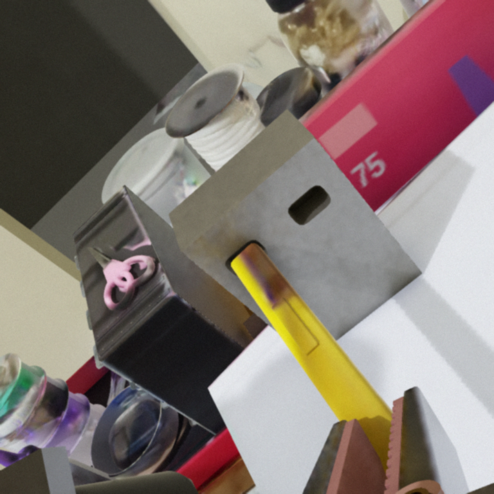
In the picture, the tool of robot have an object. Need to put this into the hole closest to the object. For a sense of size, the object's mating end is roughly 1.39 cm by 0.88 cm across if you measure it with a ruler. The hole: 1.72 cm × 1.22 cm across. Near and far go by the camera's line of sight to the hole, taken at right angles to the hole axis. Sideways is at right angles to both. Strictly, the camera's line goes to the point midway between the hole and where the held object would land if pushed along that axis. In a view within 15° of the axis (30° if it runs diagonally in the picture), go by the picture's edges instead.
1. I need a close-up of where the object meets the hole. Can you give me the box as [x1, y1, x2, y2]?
[170, 190, 330, 350]
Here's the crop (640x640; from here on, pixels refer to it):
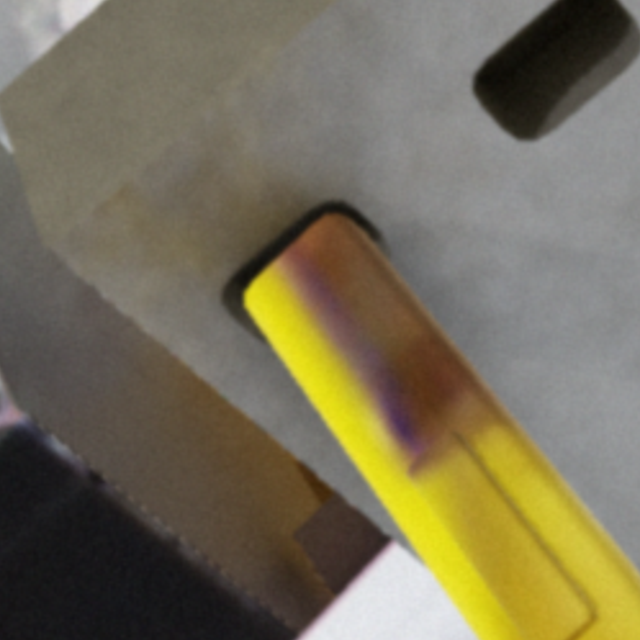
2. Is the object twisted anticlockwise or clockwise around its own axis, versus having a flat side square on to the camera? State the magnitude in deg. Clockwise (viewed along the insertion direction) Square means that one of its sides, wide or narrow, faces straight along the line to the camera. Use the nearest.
anticlockwise, 9°
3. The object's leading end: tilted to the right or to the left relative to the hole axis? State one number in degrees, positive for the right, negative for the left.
-7
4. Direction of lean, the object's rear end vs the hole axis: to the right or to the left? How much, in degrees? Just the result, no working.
right, 7°
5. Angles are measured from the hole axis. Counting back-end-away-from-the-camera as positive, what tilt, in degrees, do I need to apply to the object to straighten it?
-6 degrees
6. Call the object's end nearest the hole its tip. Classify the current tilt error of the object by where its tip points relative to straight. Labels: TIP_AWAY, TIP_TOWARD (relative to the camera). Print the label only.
TIP_TOWARD
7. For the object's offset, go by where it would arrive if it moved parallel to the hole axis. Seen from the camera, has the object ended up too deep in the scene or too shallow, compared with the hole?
Too shallow
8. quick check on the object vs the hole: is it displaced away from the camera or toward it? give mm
toward the camera, 3.8 mm
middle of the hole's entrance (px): (306, 275)
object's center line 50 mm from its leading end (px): (541, 583)
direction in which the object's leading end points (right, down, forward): [-0.41, -0.53, 0.74]
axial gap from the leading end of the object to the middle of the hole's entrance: 2.6 mm
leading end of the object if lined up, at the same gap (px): (313, 289)
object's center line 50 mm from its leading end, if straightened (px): (459, 584)
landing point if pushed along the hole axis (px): (293, 249)
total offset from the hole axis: 3.8 mm
